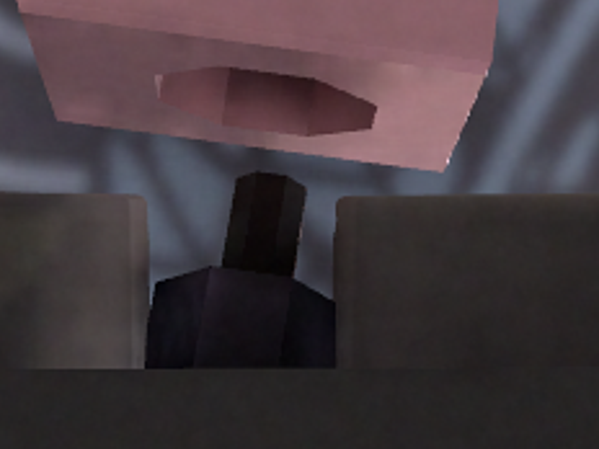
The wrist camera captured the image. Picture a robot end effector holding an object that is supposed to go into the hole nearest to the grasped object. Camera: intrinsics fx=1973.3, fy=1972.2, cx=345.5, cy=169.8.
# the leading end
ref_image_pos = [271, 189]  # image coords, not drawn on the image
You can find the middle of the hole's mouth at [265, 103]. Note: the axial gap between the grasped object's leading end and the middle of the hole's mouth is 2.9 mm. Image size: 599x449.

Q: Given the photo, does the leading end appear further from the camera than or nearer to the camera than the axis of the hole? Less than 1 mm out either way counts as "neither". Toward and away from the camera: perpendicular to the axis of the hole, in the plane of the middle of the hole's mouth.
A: Further
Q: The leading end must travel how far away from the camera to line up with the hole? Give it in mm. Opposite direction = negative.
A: -5.9
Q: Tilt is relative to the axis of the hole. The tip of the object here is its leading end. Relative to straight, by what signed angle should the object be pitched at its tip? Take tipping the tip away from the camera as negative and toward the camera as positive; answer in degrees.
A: +14°
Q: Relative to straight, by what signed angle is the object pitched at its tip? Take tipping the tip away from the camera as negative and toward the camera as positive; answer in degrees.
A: -14°
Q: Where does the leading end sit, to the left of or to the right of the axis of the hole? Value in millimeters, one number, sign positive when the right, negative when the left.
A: 0.9
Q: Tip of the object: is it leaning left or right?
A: Right.
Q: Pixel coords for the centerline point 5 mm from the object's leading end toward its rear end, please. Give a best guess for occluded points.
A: [257, 276]
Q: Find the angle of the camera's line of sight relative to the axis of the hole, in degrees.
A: 75
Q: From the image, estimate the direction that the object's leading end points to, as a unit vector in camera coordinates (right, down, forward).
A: [0.13, -0.87, 0.47]
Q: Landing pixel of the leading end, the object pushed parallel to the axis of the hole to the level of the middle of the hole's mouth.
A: [279, 135]
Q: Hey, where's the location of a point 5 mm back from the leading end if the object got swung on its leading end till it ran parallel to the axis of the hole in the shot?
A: [258, 283]
